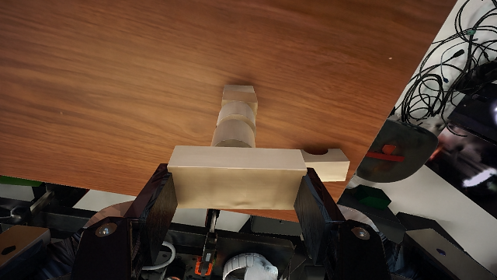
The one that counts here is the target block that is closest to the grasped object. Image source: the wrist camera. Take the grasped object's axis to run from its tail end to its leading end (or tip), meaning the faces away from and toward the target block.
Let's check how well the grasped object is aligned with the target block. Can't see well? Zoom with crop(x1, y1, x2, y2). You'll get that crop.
crop(150, 50, 360, 260)
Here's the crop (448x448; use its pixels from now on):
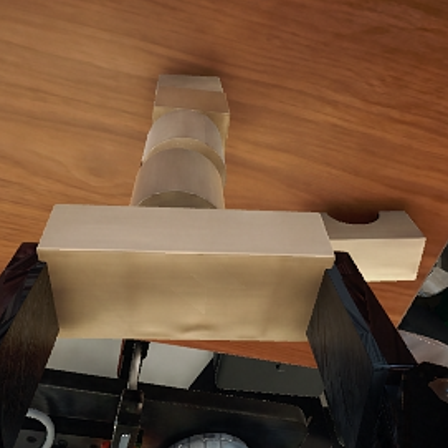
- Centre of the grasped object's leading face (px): [187, 252]
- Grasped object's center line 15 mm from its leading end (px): [186, 301]
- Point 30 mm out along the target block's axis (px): [173, 314]
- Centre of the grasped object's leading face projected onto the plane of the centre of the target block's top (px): [187, 223]
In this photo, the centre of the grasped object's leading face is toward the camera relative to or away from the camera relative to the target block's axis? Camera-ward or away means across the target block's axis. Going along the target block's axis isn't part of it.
Toward
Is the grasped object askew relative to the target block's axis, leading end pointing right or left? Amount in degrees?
0°
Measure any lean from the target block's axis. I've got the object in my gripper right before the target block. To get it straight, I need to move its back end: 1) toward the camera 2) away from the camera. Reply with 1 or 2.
1
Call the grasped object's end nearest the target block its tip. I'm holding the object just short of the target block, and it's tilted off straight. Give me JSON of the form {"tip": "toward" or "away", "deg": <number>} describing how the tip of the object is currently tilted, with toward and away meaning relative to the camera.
{"tip": "toward", "deg": 8}
